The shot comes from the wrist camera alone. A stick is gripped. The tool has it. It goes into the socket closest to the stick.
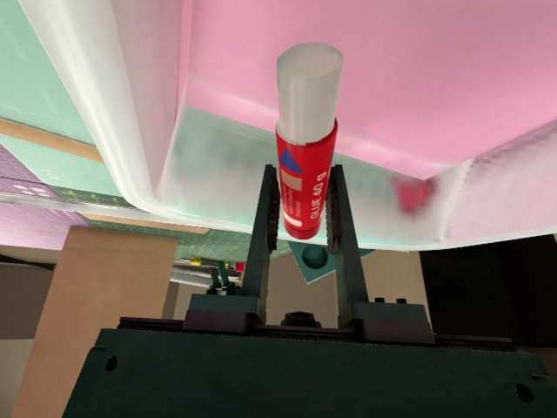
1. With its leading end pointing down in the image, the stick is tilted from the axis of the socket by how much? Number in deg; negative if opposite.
12
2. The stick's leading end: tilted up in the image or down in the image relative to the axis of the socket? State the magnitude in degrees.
12° down
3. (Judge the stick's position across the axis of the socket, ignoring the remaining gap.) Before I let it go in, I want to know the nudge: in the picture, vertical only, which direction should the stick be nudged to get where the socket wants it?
Down
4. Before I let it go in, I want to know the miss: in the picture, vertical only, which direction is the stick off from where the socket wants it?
Up
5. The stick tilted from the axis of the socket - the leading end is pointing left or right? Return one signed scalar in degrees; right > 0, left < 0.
-1
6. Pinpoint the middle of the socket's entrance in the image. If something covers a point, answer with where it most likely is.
(314, 255)
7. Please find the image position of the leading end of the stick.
(301, 223)
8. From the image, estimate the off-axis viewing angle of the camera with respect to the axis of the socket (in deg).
11
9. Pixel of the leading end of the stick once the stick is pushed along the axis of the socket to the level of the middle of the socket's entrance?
(305, 250)
